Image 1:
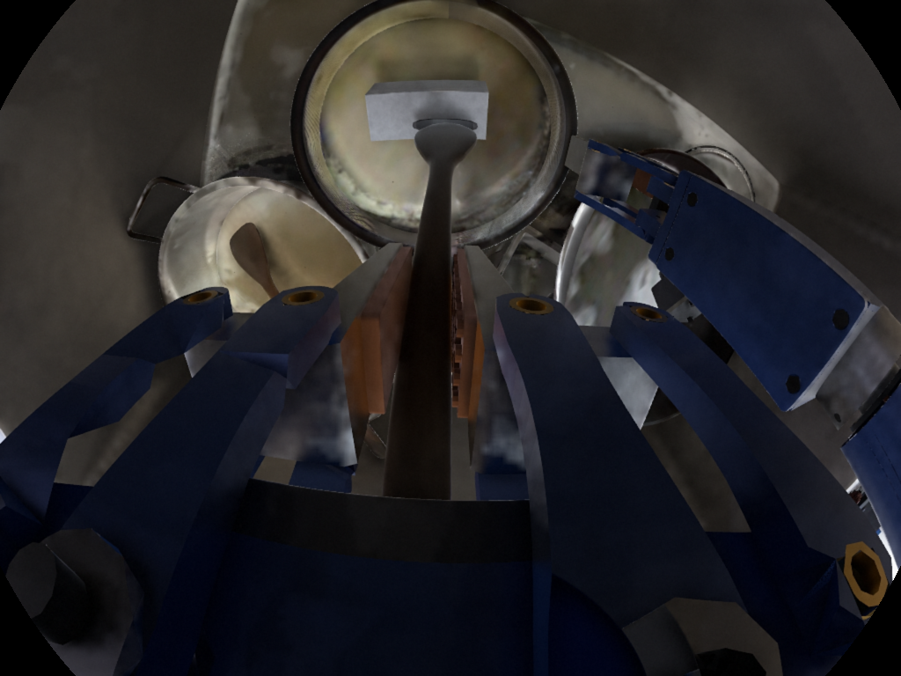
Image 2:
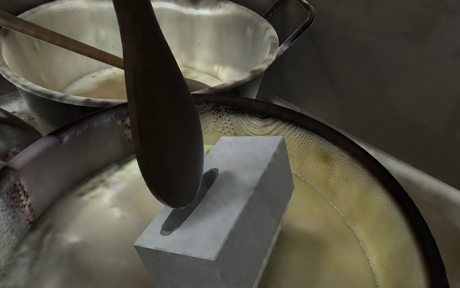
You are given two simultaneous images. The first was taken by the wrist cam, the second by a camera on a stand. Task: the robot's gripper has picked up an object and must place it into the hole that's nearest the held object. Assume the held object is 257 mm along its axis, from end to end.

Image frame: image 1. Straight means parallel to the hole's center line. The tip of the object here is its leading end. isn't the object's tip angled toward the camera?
no
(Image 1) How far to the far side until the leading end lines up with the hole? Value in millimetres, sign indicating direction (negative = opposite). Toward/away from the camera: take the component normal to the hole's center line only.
0
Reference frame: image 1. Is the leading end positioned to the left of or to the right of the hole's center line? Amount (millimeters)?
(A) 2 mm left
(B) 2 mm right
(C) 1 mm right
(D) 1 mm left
B
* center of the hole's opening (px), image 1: [445, 125]
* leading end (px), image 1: [447, 125]
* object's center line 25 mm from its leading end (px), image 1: [446, 136]
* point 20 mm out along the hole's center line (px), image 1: [443, 135]
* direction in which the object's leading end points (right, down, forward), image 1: [0.02, -0.78, 0.63]
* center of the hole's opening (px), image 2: [192, 198]
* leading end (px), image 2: [190, 200]
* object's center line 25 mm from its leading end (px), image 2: [174, 151]
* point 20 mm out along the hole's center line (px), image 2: [177, 159]
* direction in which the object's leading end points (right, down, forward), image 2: [0.18, 0.84, 0.51]
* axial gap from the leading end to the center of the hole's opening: 0 mm
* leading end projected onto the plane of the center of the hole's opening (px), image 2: [190, 200]
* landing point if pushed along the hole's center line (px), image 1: [447, 125]
